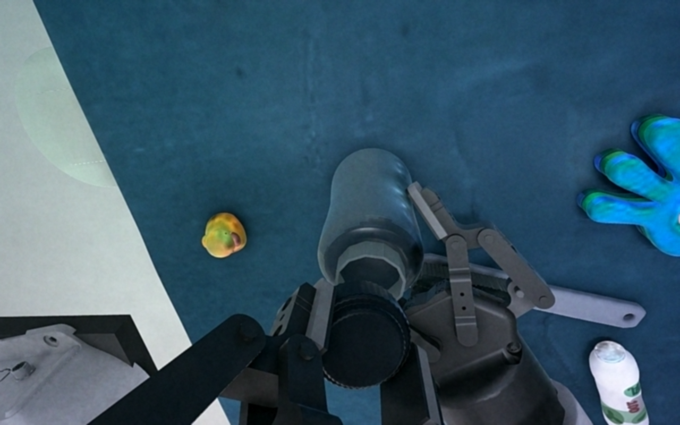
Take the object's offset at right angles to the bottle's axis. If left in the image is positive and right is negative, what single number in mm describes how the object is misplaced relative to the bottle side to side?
+5.5 mm
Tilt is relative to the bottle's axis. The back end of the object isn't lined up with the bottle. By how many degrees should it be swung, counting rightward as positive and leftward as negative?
-9°
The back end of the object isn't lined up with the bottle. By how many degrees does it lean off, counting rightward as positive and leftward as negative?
+9°
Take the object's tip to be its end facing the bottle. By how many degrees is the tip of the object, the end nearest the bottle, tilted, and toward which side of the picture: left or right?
9° to the left
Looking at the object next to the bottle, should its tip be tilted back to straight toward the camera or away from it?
Its tip should be tilted back toward the camera.
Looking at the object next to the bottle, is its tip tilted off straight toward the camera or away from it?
Its tip is tilted off away from the camera.
